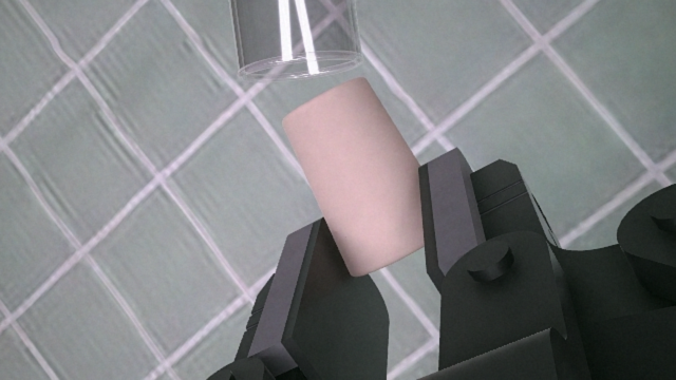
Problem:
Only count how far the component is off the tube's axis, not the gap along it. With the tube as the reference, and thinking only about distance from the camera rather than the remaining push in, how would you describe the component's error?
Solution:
Further from the camera than the target
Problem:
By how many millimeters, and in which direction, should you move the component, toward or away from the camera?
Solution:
4.3 mm toward the camera
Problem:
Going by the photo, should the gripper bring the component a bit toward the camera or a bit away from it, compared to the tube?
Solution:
A bit toward the camera, 4.3 mm.
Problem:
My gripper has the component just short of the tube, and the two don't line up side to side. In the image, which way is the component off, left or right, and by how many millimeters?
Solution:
Right, 2.7 mm
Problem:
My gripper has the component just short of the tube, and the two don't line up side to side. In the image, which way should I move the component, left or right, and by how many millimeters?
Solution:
Left, 2.7 mm
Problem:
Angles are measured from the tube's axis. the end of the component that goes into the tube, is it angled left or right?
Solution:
left
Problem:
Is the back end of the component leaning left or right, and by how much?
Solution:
Right, 20°
